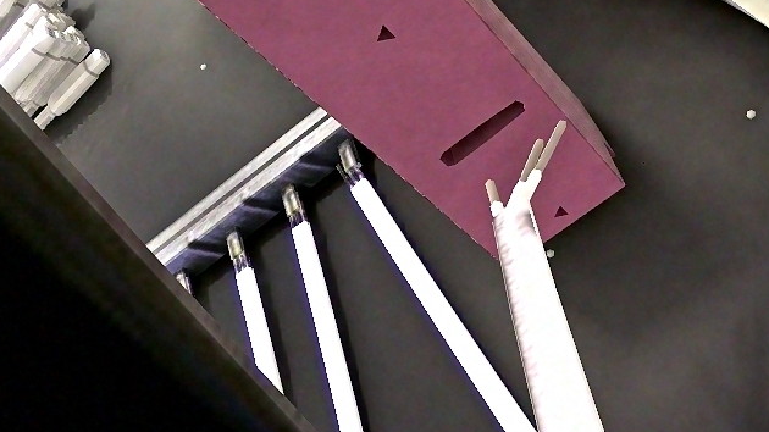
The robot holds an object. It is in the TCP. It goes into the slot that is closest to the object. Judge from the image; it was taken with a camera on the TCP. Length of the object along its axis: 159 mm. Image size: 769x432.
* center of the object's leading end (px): (526, 153)
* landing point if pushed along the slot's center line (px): (504, 97)
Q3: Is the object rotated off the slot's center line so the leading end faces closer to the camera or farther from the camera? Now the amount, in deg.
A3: farther, 14 degrees
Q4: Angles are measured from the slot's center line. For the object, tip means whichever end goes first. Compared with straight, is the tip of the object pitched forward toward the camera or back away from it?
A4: The tip is pitched back away from the camera.
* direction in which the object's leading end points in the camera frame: [-0.21, -0.45, 0.87]
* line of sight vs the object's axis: 22 degrees
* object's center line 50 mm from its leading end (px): (568, 256)
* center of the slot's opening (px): (483, 133)
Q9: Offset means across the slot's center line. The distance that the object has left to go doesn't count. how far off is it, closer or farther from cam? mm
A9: closer, 8.0 mm
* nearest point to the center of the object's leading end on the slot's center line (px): (502, 191)
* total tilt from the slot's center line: 14 degrees
